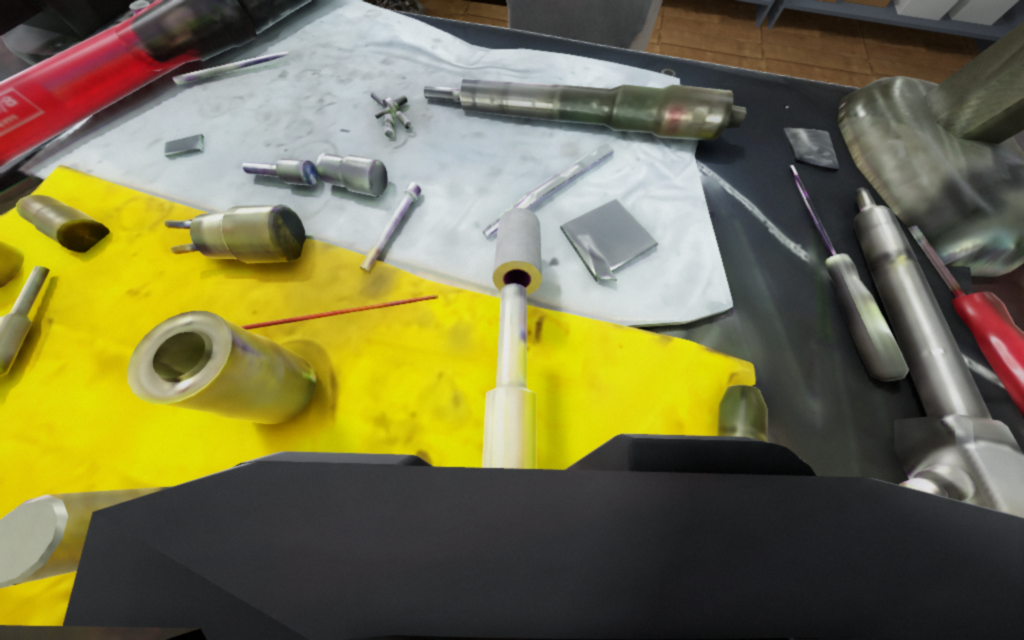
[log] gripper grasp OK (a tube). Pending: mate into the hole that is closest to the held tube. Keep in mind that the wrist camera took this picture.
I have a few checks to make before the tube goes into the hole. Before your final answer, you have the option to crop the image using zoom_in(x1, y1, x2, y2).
zoom_in(430, 200, 610, 380)
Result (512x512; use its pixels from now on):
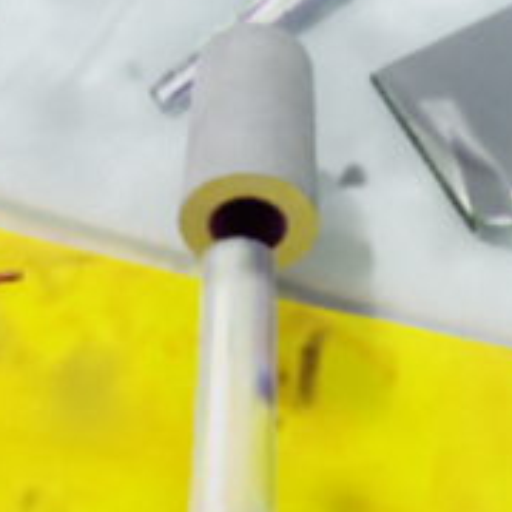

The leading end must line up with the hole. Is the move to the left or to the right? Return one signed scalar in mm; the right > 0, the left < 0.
+1

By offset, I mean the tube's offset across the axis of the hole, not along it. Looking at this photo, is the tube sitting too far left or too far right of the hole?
It's sitting too far left.

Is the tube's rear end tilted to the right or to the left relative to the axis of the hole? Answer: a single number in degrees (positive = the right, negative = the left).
+1

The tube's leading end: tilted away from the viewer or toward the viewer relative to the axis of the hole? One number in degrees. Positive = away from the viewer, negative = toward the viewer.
-17

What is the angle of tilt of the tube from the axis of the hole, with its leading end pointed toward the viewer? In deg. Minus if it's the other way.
+17

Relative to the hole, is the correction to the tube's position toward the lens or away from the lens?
Away from the lens
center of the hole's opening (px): (247, 226)
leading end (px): (239, 253)
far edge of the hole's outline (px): (246, 253)
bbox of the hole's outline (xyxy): [211, 198, 284, 253]
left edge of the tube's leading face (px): (202, 252)
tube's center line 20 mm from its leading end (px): (235, 389)
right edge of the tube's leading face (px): (275, 254)
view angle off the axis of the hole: 43 deg
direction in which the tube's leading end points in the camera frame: [0.03, -0.92, 0.39]
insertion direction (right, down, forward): [0.04, -0.77, 0.64]
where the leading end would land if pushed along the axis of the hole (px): (241, 201)
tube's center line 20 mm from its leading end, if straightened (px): (233, 366)
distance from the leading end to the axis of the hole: 5 mm
